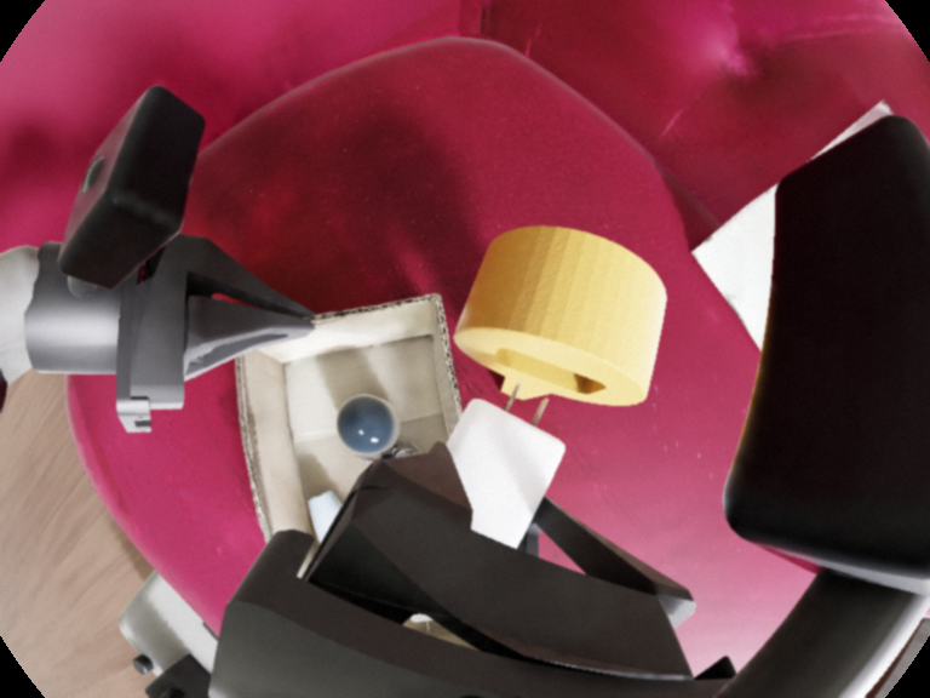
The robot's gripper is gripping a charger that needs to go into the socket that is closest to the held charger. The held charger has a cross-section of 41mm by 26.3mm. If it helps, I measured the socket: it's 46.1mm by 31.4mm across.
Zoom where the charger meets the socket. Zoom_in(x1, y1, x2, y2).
zoom_in(410, 290, 670, 550)
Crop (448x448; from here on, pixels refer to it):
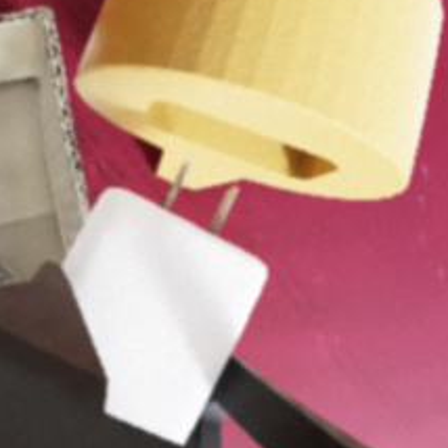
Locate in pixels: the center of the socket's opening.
(237, 143)
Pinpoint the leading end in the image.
(210, 176)
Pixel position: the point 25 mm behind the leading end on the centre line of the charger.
(163, 270)
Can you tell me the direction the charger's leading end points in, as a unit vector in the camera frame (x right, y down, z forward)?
[0.47, -0.82, 0.34]
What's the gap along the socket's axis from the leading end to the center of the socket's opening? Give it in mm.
9.6 mm
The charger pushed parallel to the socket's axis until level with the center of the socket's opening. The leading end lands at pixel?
(222, 138)
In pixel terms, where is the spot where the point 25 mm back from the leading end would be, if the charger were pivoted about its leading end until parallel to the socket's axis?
(175, 276)
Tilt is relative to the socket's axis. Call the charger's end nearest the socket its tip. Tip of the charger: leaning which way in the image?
Right
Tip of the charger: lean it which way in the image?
Left
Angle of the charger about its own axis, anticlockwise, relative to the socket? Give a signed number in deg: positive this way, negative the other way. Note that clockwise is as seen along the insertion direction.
0
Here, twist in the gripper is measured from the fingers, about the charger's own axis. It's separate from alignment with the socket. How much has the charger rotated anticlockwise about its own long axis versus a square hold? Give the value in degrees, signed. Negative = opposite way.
+12
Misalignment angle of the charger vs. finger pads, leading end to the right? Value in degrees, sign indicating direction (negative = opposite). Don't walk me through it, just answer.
+1
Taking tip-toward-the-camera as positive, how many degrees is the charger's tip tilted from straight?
-9 degrees
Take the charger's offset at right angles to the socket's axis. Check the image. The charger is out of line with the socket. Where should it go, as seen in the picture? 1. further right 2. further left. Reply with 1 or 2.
1
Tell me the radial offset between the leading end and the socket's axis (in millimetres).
3.7
